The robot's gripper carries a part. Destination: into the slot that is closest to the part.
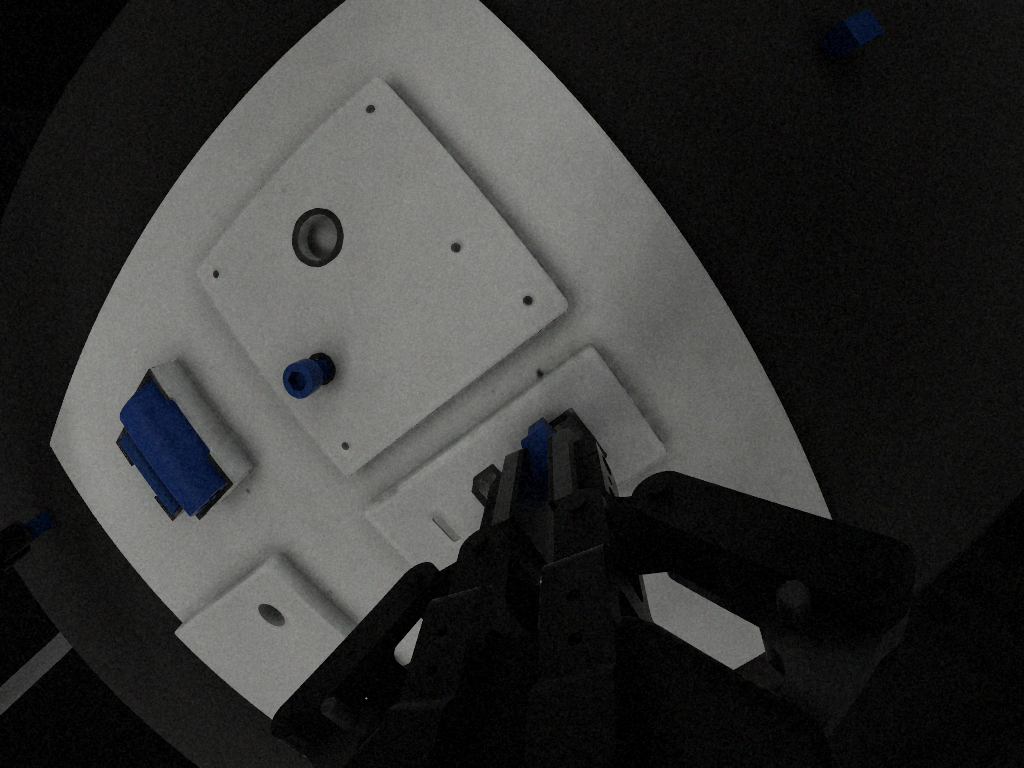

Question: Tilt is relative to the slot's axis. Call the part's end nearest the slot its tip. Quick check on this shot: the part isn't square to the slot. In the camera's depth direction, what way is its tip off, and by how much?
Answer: Toward the camera, 6.5°

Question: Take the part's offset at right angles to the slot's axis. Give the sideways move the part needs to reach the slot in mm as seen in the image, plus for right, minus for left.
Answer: +9 mm

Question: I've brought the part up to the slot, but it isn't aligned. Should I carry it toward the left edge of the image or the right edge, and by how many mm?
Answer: The right edge, 9 mm

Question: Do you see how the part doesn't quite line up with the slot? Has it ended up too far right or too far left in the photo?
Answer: It's ended up too far left.

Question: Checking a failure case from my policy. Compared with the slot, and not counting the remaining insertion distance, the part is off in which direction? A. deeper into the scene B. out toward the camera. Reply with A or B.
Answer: B

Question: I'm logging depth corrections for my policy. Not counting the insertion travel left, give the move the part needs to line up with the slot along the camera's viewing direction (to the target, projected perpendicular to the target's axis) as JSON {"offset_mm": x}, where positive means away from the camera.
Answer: {"offset_mm": 3}

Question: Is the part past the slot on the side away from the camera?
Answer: No
